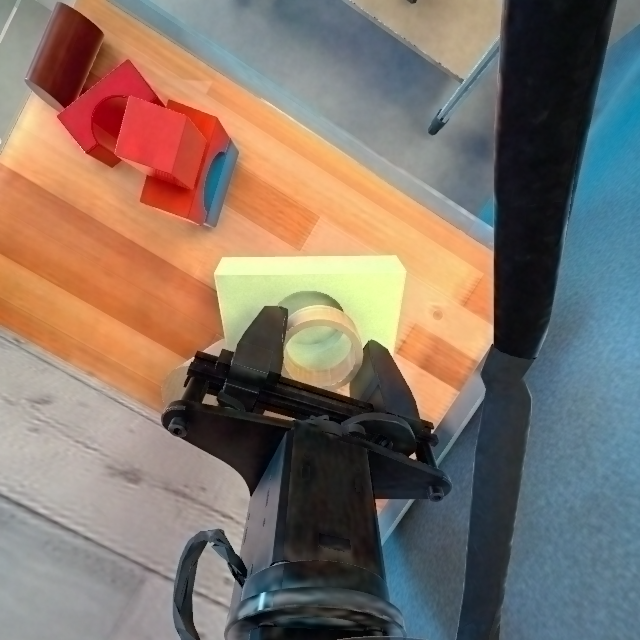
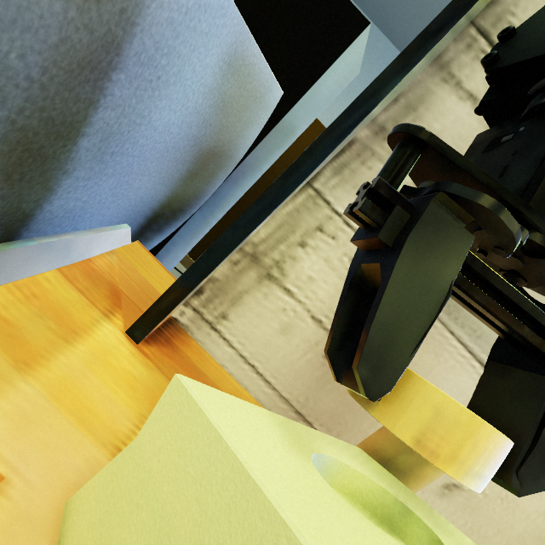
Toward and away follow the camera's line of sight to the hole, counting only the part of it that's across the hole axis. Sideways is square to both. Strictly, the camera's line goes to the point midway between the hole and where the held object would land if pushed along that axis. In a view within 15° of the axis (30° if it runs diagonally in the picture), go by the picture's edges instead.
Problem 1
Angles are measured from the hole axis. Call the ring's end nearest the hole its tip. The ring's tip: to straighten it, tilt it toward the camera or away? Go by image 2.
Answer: Toward, by 2°.

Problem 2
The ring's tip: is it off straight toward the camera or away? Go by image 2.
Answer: Away, by 2°.

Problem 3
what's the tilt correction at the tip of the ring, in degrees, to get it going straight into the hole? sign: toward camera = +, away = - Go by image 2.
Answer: +2°

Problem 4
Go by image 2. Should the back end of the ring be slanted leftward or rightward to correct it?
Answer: It should be slanted leftward.

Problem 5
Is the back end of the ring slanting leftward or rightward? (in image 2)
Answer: It slants rightward.

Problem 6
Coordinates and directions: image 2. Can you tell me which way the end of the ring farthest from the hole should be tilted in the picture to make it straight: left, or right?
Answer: Left

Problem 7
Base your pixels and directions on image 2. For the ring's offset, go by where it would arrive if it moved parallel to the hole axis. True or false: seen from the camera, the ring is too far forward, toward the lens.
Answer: True

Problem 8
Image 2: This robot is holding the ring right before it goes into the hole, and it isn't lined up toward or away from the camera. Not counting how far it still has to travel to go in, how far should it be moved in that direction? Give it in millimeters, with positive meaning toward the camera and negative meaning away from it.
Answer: -5.2 mm

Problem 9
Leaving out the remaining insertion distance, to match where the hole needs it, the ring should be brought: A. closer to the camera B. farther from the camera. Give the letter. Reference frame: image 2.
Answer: B
